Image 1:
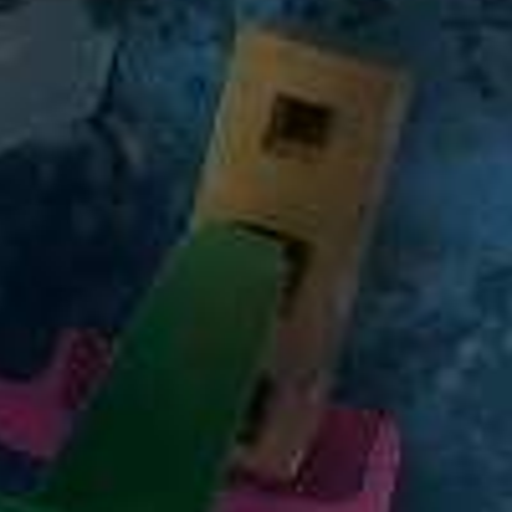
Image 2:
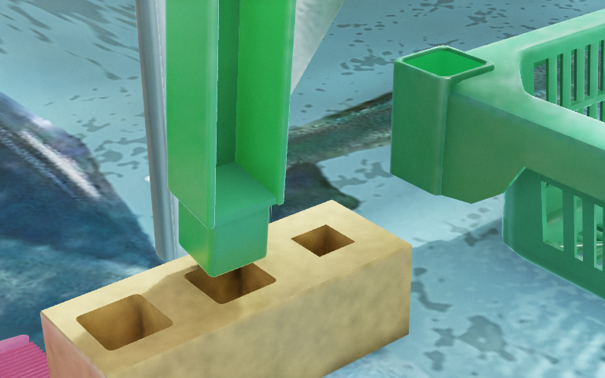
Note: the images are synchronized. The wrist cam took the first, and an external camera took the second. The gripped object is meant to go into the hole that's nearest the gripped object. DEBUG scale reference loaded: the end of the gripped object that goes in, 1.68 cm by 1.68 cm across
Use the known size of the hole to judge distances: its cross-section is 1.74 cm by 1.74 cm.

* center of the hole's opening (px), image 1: (260, 269)
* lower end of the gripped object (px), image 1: (235, 266)
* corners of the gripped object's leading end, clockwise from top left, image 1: (206, 214), (287, 241), (264, 316), (183, 291)
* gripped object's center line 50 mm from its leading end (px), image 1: (193, 360)
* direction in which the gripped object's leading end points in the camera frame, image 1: [0.06, -0.14, 0.99]
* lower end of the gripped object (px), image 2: (222, 251)
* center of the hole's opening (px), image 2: (229, 278)
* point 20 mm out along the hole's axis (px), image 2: (226, 207)
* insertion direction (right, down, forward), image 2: [0.01, 0.89, 0.46]
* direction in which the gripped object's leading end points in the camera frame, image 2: [-0.06, 0.82, 0.57]
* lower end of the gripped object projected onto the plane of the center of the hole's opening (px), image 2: (223, 270)
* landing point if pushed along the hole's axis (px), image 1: (242, 259)
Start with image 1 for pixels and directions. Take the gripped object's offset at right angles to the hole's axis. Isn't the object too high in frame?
Yes
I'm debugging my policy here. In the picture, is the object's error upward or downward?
Upward
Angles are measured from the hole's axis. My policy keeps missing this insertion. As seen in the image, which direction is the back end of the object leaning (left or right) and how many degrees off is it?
Right, 7.9 degrees
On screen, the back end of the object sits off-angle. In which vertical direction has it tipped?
Down
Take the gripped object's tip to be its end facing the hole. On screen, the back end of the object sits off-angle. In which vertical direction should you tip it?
Up
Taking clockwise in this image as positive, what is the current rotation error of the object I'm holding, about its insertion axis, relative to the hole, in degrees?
+2.7°
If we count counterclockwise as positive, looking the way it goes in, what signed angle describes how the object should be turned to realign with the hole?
2.7°
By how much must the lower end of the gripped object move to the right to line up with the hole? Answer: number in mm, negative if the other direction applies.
3.7
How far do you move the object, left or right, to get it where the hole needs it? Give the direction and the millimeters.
3.7 mm right
